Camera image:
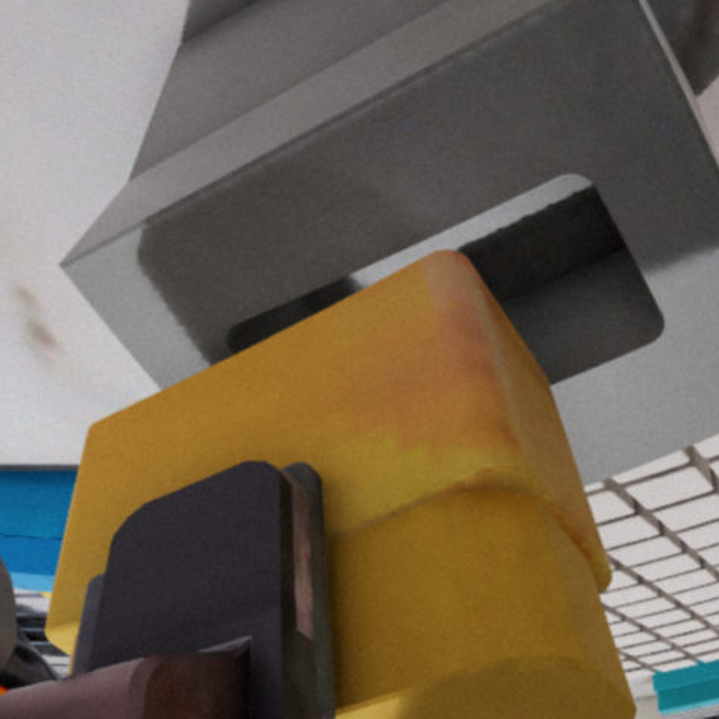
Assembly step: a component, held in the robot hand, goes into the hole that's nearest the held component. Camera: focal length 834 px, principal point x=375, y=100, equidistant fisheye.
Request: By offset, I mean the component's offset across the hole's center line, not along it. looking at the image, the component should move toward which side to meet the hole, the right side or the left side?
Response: the right side

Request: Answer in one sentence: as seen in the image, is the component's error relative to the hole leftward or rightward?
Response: Its error is leftward.

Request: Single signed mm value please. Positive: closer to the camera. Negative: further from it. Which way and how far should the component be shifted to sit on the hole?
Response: 5.0

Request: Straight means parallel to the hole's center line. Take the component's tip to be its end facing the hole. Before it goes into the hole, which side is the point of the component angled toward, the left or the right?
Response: It's angled toward the left.
